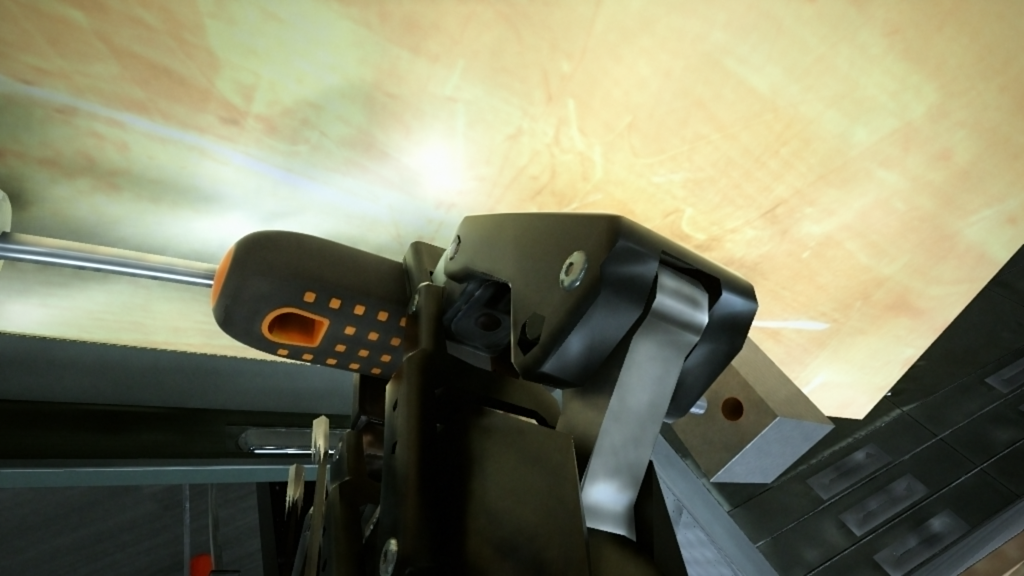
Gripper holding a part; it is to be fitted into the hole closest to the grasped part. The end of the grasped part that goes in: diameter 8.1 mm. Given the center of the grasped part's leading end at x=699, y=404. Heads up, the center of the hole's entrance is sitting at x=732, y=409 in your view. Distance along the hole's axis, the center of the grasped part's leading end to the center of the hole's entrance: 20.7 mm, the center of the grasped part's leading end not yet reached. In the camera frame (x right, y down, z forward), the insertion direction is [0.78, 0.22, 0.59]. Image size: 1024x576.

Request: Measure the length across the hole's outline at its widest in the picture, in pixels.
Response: 24 px

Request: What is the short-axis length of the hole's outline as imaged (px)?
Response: 22 px

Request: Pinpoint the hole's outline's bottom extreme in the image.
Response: x=731, y=421

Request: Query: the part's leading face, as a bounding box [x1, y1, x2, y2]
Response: [692, 395, 708, 414]

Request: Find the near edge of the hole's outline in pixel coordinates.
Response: x=743, y=410

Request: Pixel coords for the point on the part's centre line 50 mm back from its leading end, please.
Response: x=609, y=380

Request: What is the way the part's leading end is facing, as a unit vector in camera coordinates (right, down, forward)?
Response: [0.82, 0.28, 0.49]

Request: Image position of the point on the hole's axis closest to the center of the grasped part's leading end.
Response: x=704, y=404

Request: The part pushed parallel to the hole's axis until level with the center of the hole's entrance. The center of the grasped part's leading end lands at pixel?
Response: x=727, y=409

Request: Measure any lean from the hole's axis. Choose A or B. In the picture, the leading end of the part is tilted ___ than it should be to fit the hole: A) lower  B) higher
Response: A

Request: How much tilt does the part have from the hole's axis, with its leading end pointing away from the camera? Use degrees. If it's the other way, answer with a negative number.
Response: -6.1

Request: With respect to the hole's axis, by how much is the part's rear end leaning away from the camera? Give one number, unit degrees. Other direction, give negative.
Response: +6.1

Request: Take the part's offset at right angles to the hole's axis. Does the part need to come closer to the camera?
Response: Yes.
